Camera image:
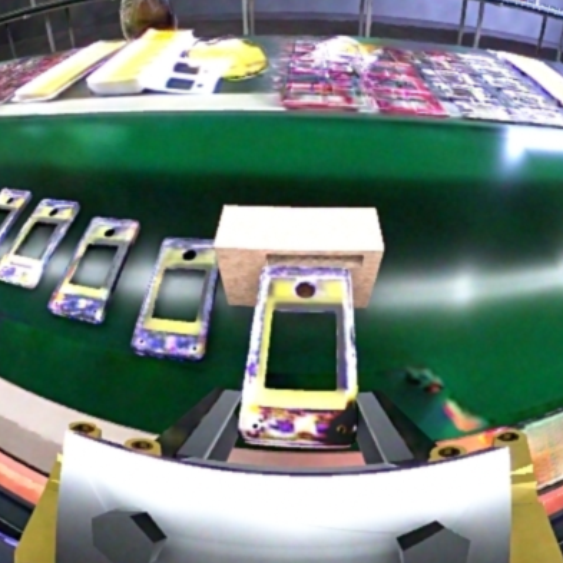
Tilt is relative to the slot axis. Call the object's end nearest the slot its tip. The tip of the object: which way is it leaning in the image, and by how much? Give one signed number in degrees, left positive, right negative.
-2°
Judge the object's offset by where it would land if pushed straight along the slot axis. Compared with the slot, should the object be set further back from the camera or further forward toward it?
Further forward
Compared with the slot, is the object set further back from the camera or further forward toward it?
Further back
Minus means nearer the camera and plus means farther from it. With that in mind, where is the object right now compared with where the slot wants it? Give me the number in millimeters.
+5 mm
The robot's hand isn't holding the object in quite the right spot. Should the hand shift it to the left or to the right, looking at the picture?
It should shift it to the right.
